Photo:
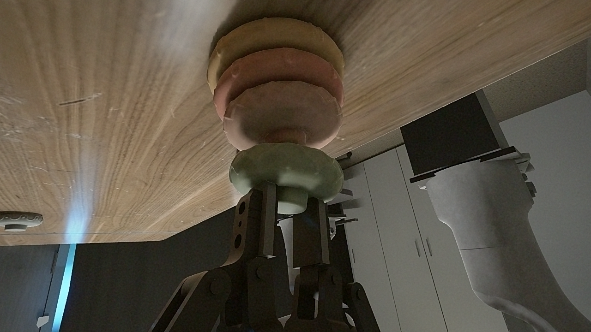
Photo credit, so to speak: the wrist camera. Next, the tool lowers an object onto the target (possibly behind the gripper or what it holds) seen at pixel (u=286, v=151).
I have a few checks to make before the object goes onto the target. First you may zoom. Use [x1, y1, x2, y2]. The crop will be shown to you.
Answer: [220, 120, 370, 270]
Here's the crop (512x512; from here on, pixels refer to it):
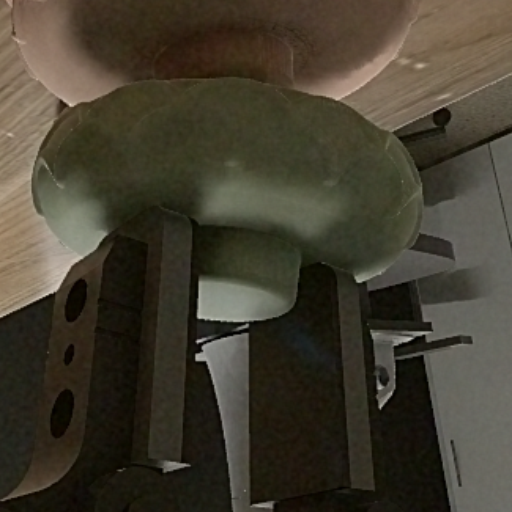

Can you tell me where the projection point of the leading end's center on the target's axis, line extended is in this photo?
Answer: [232, 161]

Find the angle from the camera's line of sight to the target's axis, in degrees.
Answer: 65 deg

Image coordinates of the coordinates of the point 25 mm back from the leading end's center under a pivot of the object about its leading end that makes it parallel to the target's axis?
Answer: [246, 297]

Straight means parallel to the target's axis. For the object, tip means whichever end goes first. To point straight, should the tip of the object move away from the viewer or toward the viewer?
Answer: toward

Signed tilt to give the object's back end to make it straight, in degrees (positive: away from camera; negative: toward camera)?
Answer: +5°

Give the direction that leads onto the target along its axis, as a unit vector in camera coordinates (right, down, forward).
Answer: [-0.11, -0.93, 0.36]

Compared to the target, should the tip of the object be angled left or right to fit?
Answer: Left.

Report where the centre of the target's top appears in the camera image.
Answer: [226, 106]

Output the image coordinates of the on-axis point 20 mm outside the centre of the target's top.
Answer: [237, 208]

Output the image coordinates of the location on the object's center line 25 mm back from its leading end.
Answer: [219, 294]

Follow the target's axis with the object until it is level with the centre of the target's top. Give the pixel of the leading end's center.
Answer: [226, 105]

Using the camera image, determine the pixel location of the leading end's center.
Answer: [232, 160]

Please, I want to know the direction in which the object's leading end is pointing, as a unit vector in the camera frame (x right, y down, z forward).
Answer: [0.07, -0.90, 0.44]

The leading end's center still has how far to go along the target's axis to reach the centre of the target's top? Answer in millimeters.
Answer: 11.0 mm
